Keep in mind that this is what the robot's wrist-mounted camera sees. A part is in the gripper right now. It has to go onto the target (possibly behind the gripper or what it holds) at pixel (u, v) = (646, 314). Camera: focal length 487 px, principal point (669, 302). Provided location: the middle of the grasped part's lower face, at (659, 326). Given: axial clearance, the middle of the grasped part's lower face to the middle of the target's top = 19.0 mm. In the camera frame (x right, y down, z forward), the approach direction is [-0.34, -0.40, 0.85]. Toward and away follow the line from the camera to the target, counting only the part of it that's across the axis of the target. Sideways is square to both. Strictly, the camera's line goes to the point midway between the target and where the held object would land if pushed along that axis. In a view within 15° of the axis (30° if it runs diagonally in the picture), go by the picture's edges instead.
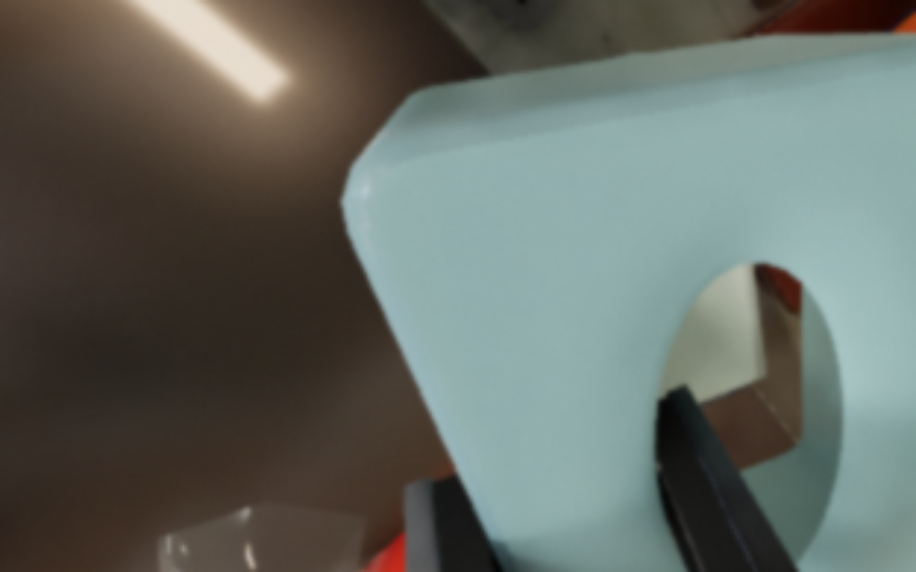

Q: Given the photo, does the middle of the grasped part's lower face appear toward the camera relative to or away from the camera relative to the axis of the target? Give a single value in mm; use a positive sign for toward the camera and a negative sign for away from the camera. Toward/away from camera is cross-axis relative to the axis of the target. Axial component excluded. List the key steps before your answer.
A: Leading end at (659, 326), target at (646, 314)
Gap along the axis ≈ 19.0 mm
Pushed straight on, it lands at (642, 303)
Its miss has a component of 10.9 px toward the camera
Scale that way ≈ 2.35 px/mm
Offset = 10.9 / 2.35 = 4.6 mm
Answer: 4.6
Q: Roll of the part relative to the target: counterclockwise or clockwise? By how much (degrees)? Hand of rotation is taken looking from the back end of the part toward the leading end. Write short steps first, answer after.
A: Across its leading end, its midline runs from (485, 378) to (806, 283)
Matched to the target, that would run from (489, 388) to (806, 273)
So it's rolled about 4° clockwise
Answer: Clockwise, 4°
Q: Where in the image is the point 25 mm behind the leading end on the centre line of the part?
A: (687, 364)
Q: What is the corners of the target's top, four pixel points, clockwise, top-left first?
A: (465, 221), (741, 142), (768, 377), (565, 460)
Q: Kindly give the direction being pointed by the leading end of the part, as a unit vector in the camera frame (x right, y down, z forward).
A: [-0.34, -0.39, 0.86]
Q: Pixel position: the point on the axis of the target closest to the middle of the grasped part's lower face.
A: (663, 338)
